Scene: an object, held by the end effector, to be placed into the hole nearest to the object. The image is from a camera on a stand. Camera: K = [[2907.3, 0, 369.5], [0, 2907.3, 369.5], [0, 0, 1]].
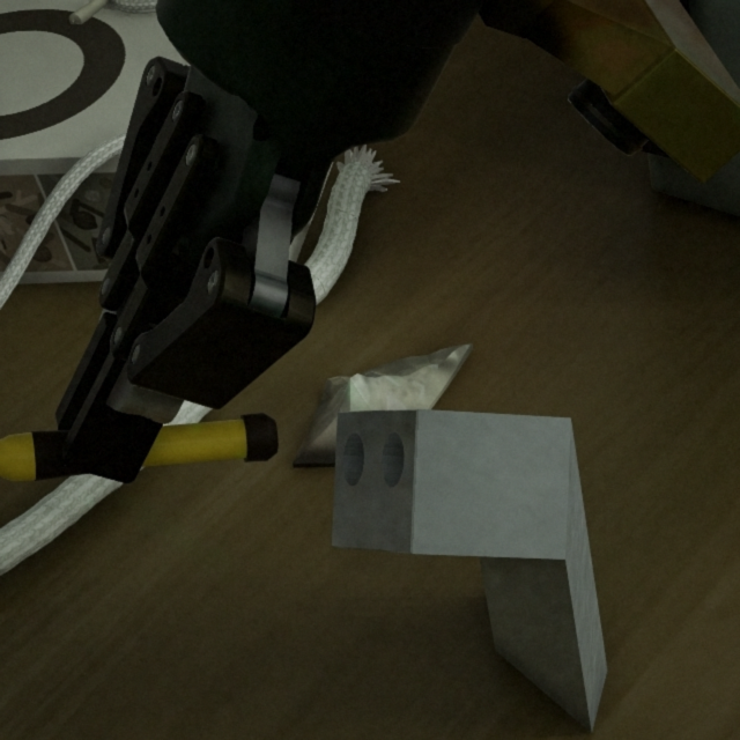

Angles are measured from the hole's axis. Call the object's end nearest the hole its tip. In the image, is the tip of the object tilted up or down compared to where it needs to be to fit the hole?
up

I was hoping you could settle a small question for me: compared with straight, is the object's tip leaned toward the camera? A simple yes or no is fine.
Yes

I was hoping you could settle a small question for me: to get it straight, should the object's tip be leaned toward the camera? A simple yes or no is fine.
No

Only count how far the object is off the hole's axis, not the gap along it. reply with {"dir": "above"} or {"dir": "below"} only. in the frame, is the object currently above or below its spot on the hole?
{"dir": "above"}

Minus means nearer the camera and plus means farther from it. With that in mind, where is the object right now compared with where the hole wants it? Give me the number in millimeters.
+4.2 mm
